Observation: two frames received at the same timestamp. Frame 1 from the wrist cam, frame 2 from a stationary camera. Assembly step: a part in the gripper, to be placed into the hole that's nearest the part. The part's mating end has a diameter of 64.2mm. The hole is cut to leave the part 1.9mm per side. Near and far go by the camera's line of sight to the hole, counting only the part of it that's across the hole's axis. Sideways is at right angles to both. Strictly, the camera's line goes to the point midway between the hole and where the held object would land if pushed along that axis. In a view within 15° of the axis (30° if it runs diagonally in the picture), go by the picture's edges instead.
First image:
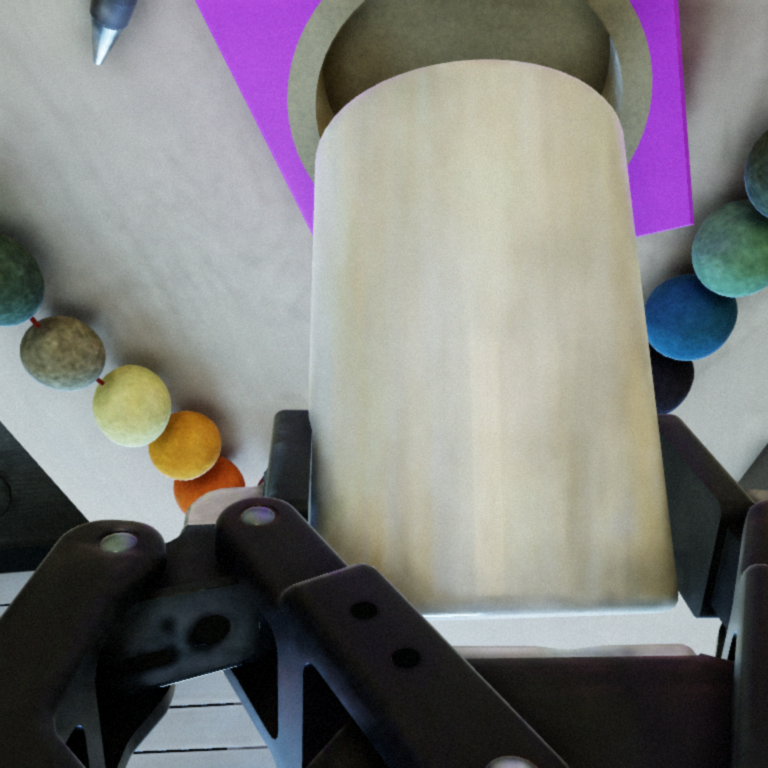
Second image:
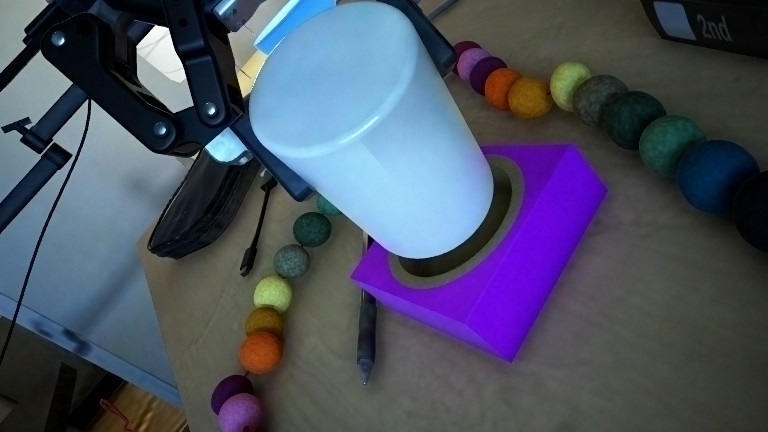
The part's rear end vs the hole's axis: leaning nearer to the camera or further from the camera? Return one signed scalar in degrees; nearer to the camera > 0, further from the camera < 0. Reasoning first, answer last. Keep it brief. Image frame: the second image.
If it were straight, the part would be seen about 60° from end-on
It's seen about 37° from end-on
Its rear end leans 60 - 37 = 23° nearer to the camera, so its leading end points further from the camera
Final answer: 23
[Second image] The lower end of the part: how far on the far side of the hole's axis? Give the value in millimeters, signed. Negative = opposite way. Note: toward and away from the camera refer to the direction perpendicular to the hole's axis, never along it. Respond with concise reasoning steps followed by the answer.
The second image: leading end at (429, 198), hole at (450, 217)
The first image: leading end at (467, 154), hole at (467, 116)
Let g be the gap along the axis, d the offset away from the second image's camera, and s the offset downward in the second image
s ≈ 0.7 mm
In the second image it looks 13.9 mm out along the axis: 0.83 g + 0.55 d = 13.9
In the first image it looks 7.8 mm out along the axis: 0.53 g - 0.84 d - 0.16 s = 7.8
Solving: g = 16.2 mm, d = 0.8 mm
Final answer: 0.8
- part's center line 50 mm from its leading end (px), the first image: (479, 381)
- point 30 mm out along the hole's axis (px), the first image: (472, 198)
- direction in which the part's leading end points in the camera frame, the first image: [-0.02, -0.95, 0.30]
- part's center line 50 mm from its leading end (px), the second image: (382, 139)
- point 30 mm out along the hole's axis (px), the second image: (412, 179)
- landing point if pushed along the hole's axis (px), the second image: (449, 218)
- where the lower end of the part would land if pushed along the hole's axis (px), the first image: (464, 112)
